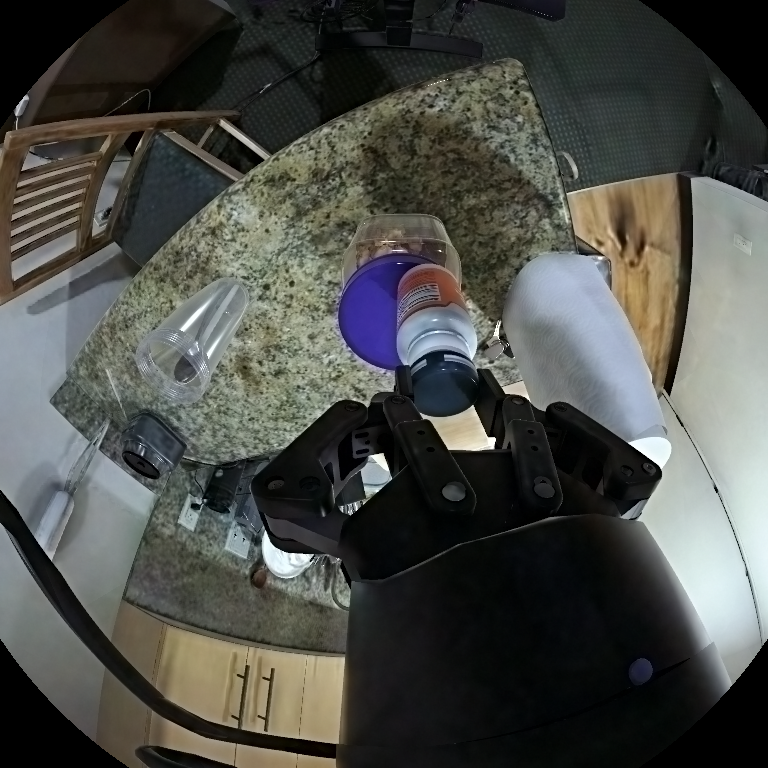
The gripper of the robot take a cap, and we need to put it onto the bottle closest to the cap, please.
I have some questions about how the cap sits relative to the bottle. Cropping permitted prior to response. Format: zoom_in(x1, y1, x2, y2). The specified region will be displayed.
zoom_in(390, 320, 500, 430)
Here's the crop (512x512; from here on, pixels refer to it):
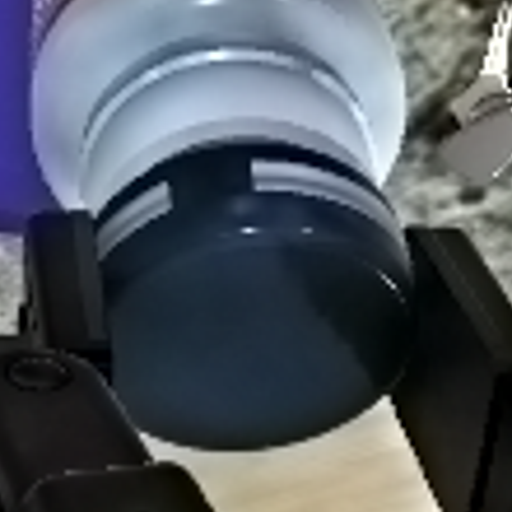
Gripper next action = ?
Swing the cap's rear end 5° toward the viewer, pivoting on its leading end. Then slide it straight on.
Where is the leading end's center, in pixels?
(240, 264)
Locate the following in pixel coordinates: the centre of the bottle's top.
(237, 240)
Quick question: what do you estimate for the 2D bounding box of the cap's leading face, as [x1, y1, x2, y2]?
[76, 140, 401, 371]
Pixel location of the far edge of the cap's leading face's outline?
(254, 369)
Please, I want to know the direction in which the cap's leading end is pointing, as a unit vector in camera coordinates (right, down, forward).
[0.02, -0.73, 0.68]
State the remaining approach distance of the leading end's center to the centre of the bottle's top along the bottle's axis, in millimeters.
4 mm
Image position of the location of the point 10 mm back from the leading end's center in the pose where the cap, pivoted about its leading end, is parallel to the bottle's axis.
(248, 323)
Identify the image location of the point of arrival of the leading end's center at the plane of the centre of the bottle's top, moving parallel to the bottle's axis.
(237, 240)
